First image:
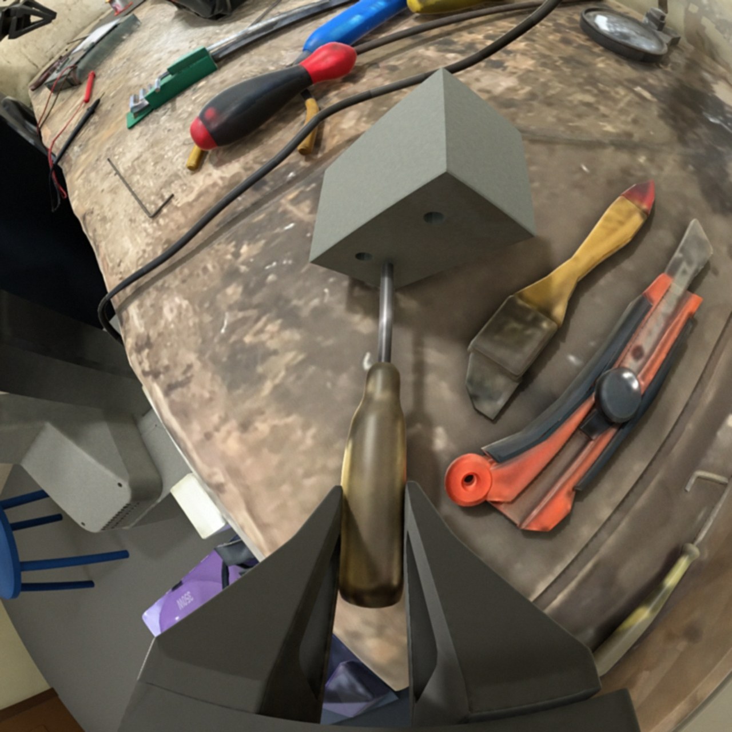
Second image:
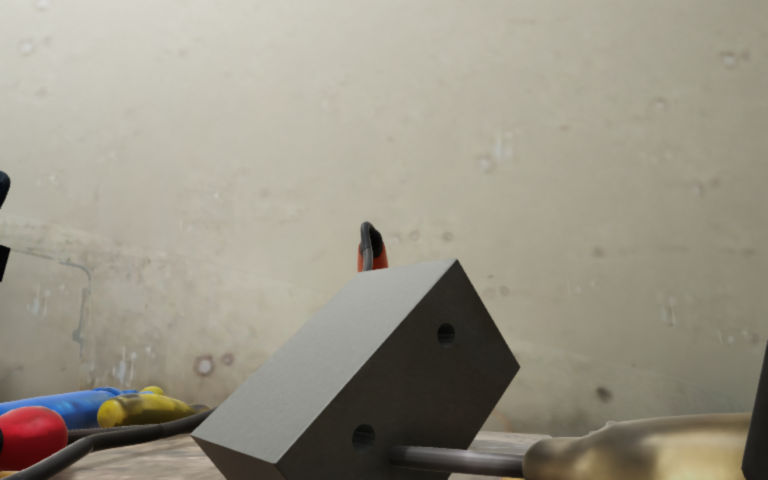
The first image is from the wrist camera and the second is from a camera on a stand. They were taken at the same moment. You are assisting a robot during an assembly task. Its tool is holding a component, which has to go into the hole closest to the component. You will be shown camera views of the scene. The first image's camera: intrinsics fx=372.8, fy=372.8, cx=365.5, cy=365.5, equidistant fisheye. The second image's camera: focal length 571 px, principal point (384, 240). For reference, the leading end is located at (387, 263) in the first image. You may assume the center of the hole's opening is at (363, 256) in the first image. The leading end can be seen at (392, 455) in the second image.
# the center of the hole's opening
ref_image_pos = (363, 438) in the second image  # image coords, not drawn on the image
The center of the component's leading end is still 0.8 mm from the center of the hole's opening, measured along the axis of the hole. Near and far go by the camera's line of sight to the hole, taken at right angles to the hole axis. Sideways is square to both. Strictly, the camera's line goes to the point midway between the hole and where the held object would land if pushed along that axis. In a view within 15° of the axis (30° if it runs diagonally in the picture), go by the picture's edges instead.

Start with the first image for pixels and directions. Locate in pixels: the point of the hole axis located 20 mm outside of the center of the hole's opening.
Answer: (358, 309)
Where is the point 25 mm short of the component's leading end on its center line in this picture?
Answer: (386, 328)
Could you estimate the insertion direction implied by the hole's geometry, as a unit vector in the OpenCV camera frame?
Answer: [0.09, -0.98, 0.18]
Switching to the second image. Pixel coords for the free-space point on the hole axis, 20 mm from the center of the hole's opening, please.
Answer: (424, 451)
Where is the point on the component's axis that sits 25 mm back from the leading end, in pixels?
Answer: (479, 463)
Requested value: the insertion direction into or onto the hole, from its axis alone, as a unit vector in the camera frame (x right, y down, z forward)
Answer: [-0.63, 0.13, 0.77]
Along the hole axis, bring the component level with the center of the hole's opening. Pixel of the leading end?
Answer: (390, 455)
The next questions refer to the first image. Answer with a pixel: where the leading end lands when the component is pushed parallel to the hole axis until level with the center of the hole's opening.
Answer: (387, 261)
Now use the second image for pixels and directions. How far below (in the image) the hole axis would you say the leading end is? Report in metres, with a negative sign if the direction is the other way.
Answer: 0.0023
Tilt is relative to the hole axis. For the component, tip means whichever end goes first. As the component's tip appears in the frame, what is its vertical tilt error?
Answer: Tip tilted down
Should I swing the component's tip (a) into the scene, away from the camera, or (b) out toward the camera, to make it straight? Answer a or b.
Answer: a
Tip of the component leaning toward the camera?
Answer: Yes
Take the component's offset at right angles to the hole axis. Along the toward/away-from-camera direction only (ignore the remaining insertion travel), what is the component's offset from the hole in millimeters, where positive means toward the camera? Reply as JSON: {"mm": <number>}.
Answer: {"mm": -8.7}
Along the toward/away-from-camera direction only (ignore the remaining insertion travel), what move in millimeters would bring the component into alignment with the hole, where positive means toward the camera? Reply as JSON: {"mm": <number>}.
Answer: {"mm": 8.7}
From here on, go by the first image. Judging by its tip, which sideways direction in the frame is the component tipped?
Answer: Left
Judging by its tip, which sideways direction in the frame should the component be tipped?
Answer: Right
